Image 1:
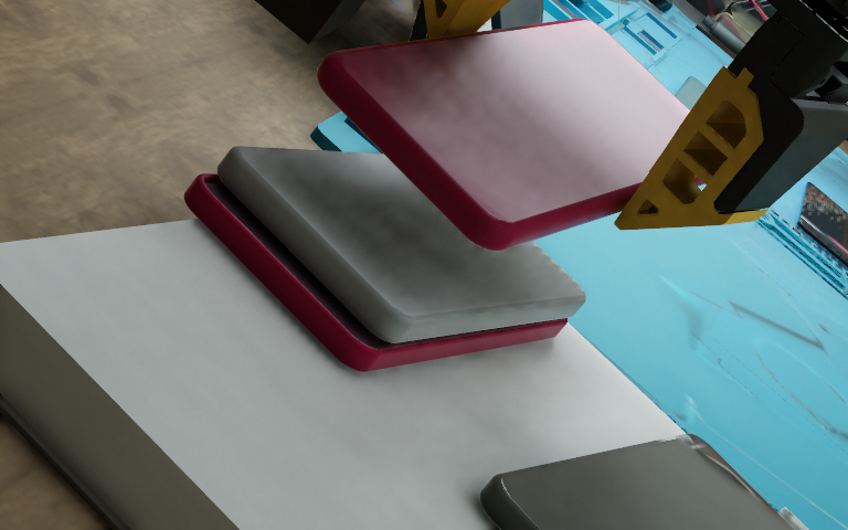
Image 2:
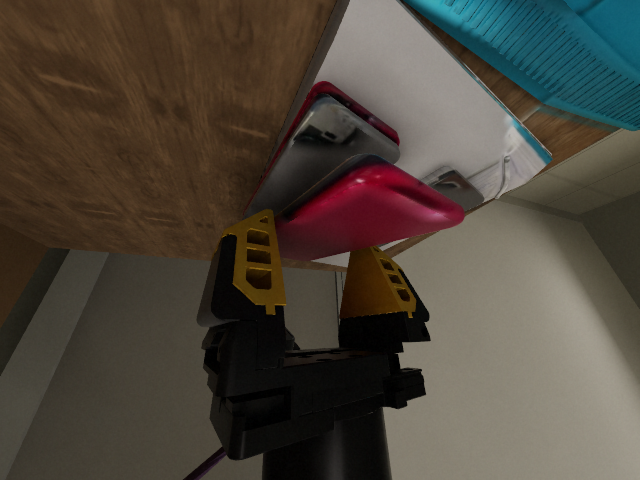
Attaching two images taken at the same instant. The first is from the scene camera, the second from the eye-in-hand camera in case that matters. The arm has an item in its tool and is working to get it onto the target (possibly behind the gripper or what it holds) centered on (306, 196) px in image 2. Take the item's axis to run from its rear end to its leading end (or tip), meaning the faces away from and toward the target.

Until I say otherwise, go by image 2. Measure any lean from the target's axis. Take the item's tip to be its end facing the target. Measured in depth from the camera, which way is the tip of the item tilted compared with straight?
Toward the camera
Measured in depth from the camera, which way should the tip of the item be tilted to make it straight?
Away from the camera
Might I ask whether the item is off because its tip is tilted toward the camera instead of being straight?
Yes
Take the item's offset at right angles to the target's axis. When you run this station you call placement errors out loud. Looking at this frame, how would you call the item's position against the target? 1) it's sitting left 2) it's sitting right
2
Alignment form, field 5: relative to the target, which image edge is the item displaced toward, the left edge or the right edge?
Right edge
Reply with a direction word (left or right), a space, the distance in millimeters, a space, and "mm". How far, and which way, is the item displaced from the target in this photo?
right 9 mm
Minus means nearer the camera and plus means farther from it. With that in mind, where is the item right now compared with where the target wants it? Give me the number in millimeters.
-12 mm
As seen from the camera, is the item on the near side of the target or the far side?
near
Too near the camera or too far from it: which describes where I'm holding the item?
Too near the camera.
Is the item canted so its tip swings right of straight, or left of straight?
Right
